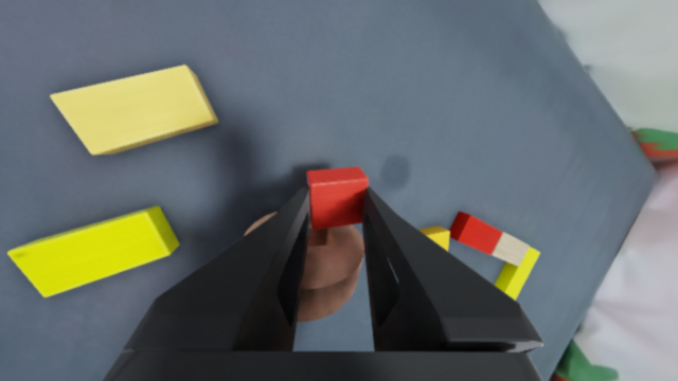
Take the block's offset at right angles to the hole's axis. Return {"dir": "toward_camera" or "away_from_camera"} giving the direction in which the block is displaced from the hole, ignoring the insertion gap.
{"dir": "away_from_camera"}

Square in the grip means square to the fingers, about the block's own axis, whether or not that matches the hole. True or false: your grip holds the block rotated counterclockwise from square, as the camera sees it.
True

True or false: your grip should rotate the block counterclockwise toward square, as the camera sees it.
False

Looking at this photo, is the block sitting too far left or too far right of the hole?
It's sitting too far right.

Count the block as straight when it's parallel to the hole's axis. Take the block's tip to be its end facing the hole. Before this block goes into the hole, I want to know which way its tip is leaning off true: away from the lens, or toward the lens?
Away from the lens

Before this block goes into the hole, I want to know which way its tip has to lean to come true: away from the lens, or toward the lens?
Toward the lens

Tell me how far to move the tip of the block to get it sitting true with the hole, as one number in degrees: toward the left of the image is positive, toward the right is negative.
6°

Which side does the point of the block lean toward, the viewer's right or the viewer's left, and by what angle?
The viewer's right, 6°

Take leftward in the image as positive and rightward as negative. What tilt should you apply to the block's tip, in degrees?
6°
